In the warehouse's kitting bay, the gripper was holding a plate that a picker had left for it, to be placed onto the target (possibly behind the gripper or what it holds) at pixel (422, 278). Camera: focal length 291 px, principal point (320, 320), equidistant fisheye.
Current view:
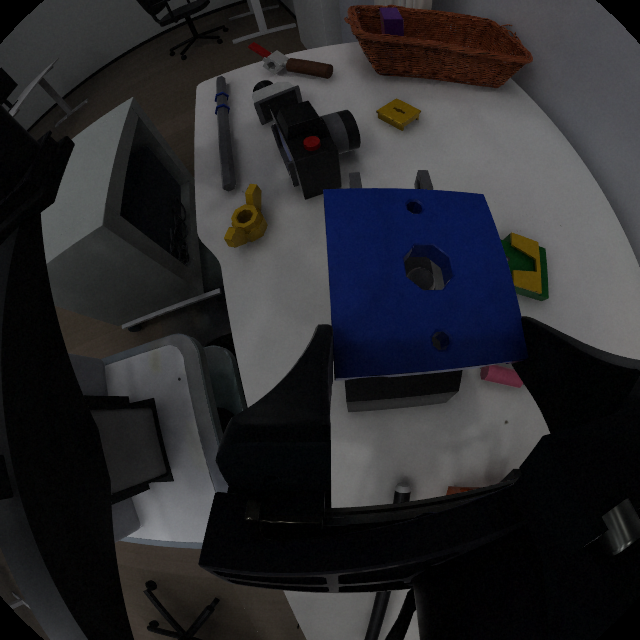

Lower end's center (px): (421, 277)
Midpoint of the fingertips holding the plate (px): (432, 337)
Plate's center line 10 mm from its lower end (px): (427, 268)
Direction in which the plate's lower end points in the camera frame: [0.03, 0.28, 0.96]
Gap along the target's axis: 11.2 mm
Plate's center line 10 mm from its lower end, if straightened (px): (426, 269)
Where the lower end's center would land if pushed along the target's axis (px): (416, 285)
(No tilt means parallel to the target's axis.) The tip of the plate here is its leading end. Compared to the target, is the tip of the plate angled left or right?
Left.
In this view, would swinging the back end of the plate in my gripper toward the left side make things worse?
No
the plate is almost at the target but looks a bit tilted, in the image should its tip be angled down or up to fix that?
its tip should be angled up.
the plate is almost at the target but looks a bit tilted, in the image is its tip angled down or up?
its tip is angled down.
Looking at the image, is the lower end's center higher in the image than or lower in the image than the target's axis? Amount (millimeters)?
Lower, 3.6 mm
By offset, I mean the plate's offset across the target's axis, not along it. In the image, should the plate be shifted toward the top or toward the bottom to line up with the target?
Toward the top
